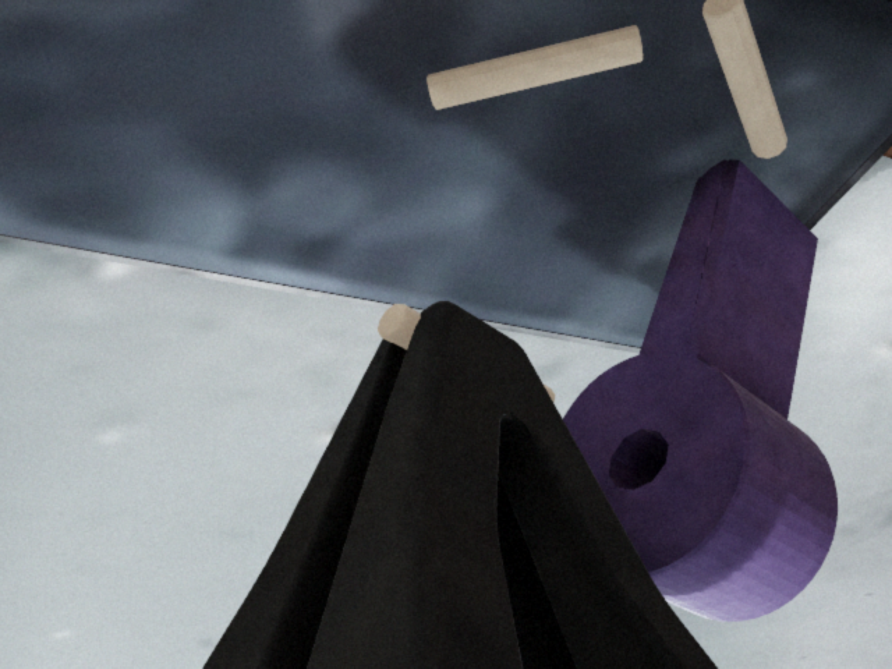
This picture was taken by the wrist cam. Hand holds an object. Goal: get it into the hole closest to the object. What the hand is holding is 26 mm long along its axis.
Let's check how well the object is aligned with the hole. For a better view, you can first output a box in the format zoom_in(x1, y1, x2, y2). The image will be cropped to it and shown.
zoom_in(390, 210, 790, 610)
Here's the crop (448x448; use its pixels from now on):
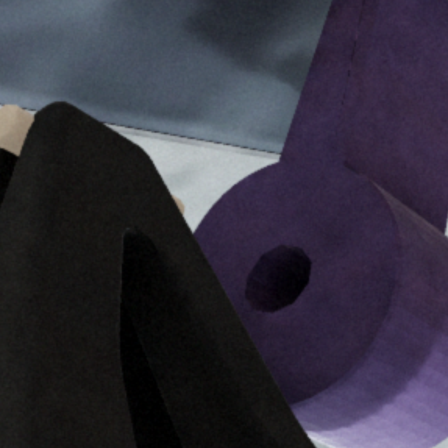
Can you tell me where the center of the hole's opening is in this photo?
(277, 278)
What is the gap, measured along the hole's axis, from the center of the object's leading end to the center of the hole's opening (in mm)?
16.8
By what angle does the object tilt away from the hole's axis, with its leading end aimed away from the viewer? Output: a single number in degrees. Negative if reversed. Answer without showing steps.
-1
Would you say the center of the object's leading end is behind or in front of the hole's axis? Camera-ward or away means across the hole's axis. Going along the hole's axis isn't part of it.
behind
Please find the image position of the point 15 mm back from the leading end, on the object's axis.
(79, 165)
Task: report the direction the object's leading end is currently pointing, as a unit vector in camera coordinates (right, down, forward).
[0.68, 0.39, 0.62]
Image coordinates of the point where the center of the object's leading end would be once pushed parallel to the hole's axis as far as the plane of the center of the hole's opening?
(255, 265)
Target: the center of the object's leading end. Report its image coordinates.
(169, 215)
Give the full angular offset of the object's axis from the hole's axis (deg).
1
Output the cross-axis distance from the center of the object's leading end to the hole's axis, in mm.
3.9
